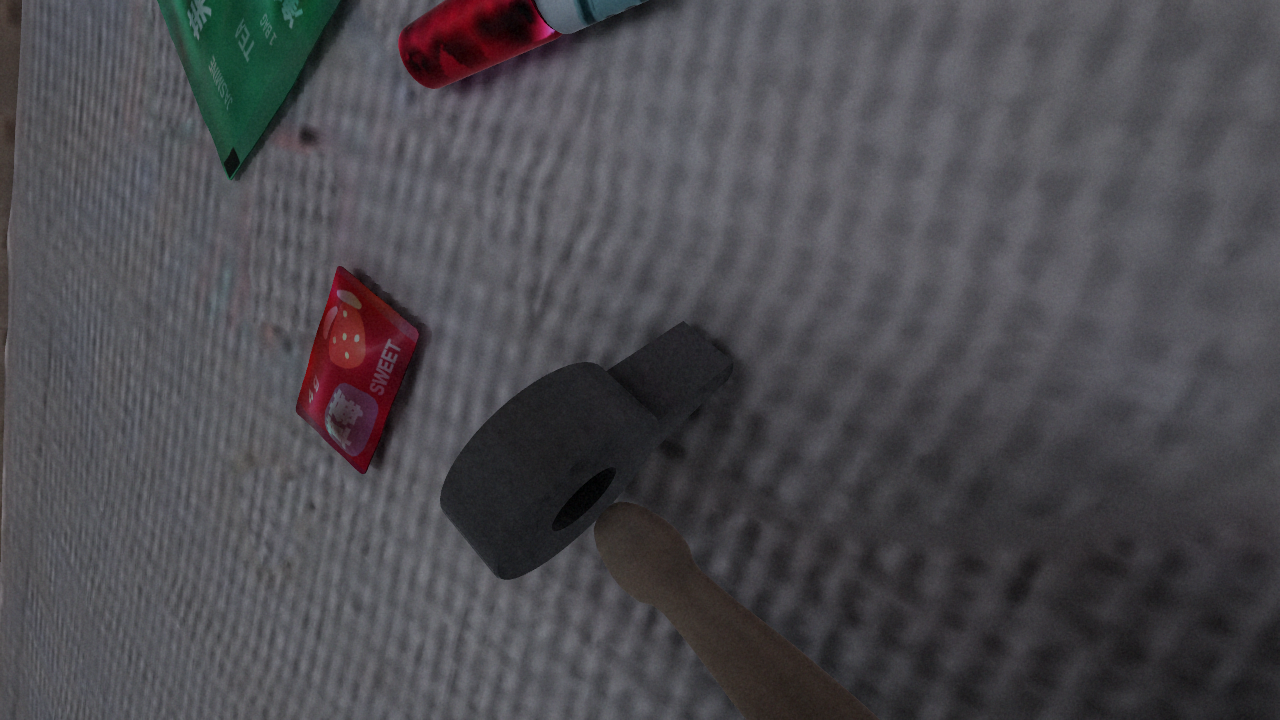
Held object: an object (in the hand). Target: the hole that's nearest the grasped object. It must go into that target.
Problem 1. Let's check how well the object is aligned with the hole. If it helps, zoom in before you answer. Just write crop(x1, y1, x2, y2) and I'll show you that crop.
crop(520, 350, 880, 710)
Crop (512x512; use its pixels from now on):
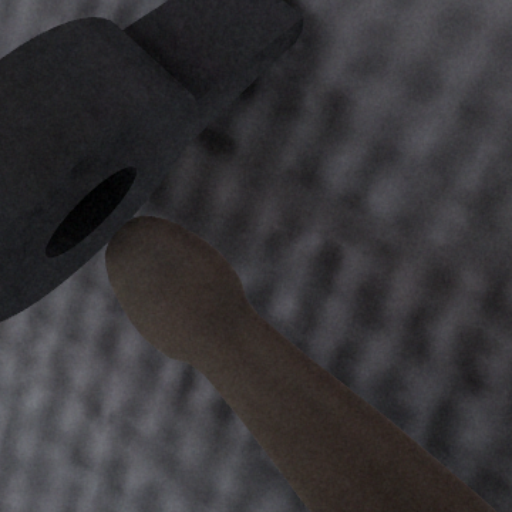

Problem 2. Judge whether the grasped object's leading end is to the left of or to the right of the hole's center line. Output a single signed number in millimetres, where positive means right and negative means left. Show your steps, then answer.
Leading end at [118, 230], hole at [92, 212]
Gap along the axis ≈ 4.1 mm
Pushed straight in, it lands at [97, 207]
Its miss has a component of 6.8 px right
Scale that way ≈ 8.1 px/mm
Offset = 6.8 / 8.1 = 0.8 mm
Answer: 0.8

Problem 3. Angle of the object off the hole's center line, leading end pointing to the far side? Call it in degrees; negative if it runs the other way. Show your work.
If it were straight, the object would be seen about 78° from end-on
It's seen about 81° from end-on
Its rear end leans 81 - 78 = 3° to the far side, so its leading end points to the near side
Answer: -3

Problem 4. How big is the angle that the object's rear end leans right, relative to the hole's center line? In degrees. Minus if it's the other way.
1

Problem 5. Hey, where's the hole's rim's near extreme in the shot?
[80, 200]

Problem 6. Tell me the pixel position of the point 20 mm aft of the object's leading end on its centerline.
[237, 350]

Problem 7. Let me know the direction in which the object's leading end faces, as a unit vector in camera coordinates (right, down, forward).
[-0.72, -0.64, 0.28]

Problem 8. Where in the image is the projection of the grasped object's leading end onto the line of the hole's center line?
[114, 235]
